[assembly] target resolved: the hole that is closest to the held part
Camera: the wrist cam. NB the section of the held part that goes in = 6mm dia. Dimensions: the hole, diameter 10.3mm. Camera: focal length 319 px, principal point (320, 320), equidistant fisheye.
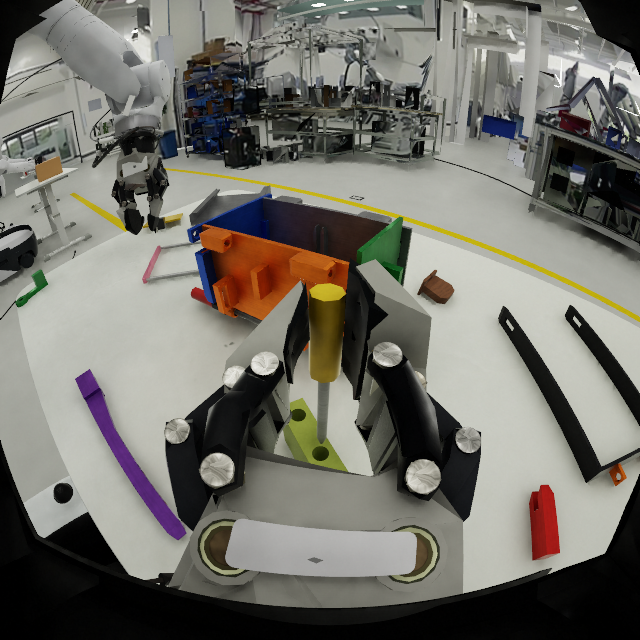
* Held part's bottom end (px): (321, 442)
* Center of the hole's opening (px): (320, 453)
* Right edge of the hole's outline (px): (329, 453)
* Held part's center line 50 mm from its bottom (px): (323, 387)
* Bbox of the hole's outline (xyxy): [312, 446, 329, 460]
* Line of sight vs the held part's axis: 34°
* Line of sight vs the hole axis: 27°
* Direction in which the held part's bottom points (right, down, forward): [-0.02, 0.83, 0.56]
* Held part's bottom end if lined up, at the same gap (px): (320, 452)
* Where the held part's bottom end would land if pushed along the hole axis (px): (321, 444)
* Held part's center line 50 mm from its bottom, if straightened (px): (321, 393)

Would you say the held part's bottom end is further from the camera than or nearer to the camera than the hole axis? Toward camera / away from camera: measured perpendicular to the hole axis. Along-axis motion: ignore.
Further

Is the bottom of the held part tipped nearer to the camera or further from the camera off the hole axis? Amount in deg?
Nearer, 5°

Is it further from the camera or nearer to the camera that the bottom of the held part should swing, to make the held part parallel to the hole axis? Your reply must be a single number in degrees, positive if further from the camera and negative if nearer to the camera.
5

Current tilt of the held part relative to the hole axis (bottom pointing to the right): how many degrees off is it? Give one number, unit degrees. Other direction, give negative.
-1

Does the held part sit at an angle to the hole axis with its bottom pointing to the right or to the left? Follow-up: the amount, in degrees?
Left, 1°
